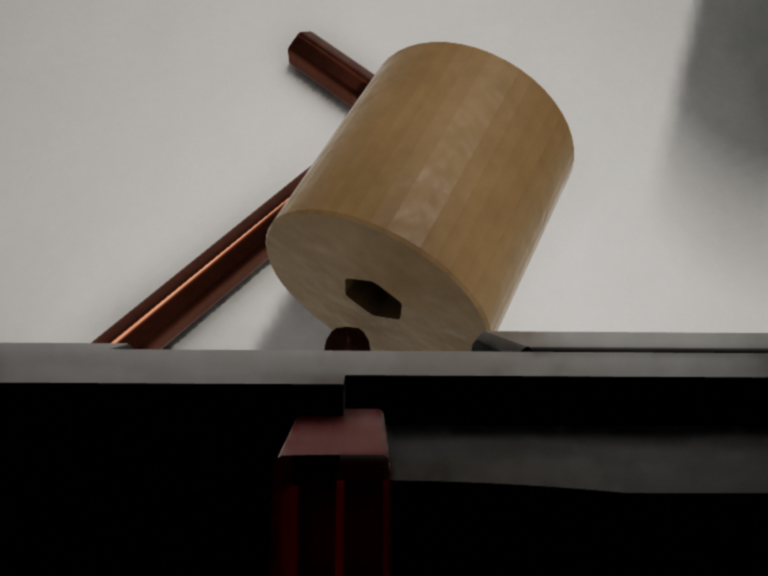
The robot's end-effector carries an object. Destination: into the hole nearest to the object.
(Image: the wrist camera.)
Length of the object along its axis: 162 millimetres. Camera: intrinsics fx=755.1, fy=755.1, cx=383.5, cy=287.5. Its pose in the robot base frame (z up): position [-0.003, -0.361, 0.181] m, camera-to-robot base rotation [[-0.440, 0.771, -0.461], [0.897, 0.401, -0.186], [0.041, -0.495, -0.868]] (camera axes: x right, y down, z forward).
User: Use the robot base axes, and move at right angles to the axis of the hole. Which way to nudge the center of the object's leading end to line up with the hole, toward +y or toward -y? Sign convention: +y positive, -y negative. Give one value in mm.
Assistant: 2.0

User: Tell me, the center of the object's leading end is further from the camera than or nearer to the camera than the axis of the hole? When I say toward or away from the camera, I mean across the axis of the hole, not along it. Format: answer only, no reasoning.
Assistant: Further

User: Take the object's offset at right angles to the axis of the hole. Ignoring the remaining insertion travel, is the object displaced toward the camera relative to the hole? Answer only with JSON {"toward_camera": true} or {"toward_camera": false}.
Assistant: {"toward_camera": false}

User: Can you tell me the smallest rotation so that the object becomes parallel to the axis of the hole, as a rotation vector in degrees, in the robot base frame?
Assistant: [0, -15, -26]
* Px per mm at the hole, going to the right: 5.9
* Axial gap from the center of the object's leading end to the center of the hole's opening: 5.4 mm
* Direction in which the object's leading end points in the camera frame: [0.01, -0.96, 0.26]
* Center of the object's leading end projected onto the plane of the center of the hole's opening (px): [362, 304]
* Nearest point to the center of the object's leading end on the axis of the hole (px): [358, 324]

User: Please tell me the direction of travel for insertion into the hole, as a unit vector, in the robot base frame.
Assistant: [-1.00, 0.00, 0.00]

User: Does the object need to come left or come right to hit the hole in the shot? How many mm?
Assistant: Right, 1.1 mm

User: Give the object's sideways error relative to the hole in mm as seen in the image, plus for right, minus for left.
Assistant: -1.1 mm

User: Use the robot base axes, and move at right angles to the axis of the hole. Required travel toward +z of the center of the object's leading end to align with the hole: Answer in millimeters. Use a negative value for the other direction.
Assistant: 3.7
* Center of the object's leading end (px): [347, 329]

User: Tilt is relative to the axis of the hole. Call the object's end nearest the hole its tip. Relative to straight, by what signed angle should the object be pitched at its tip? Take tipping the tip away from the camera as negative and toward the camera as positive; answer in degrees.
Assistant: -9.8°

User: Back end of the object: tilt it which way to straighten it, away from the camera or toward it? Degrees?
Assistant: Toward the camera, 9.8°

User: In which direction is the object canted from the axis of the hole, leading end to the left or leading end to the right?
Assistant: Left

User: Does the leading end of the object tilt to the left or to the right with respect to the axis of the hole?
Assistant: Left
